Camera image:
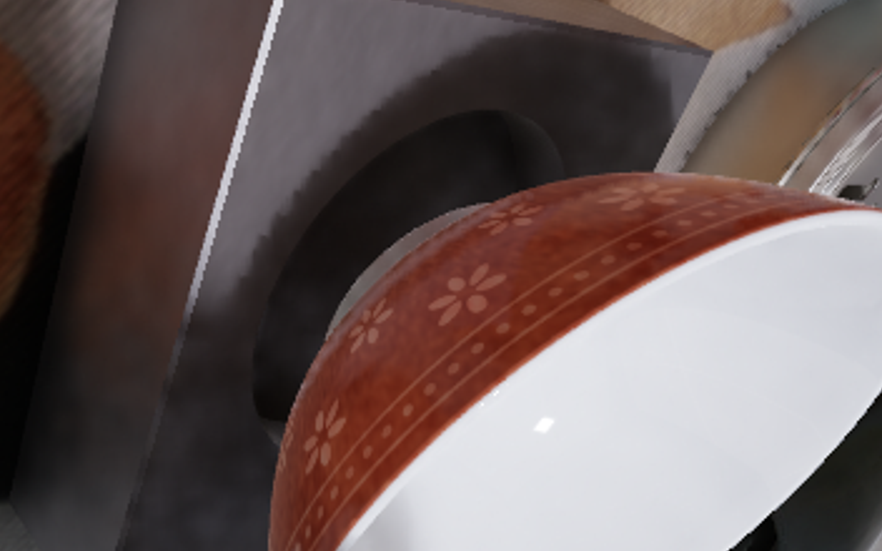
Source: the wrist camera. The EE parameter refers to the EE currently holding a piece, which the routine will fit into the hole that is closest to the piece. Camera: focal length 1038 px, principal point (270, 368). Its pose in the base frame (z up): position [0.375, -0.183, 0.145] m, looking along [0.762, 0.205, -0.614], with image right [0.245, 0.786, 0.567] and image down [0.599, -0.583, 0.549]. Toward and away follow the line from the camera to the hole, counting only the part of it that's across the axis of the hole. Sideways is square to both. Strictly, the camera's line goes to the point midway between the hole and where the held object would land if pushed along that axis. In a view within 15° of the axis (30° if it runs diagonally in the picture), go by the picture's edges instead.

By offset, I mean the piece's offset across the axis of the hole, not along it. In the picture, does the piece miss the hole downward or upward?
It misses upward in the picture.
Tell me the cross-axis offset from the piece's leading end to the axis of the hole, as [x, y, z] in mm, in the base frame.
[4.0, 1.0, 0.0]
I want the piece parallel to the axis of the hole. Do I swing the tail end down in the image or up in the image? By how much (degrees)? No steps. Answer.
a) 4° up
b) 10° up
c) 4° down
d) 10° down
b
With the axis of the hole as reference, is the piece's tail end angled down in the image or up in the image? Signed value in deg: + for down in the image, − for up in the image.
10
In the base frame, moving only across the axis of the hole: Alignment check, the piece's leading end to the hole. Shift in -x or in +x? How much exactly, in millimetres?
+x, 4.0 mm
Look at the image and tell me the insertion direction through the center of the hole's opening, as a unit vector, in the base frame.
[0.00, 0.00, -1.00]
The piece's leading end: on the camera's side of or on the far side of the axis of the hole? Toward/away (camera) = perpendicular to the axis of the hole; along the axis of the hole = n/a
camera's side
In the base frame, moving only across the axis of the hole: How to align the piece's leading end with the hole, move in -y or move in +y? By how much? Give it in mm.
+y, 1.0 mm
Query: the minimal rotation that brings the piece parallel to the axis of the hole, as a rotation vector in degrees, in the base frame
[-9, -4, 0]
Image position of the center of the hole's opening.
(419, 301)
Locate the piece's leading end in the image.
(435, 308)
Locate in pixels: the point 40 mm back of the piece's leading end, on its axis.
(577, 476)
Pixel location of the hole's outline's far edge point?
(497, 361)
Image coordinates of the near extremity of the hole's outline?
(313, 219)
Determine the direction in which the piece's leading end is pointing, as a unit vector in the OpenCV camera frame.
[-0.45, -0.68, 0.58]
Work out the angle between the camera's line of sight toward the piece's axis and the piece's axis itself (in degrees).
57°
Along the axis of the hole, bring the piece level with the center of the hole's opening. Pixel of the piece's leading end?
(412, 290)
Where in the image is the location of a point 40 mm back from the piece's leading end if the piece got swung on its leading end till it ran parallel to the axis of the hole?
(610, 443)
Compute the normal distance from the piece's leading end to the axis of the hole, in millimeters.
4.2 mm
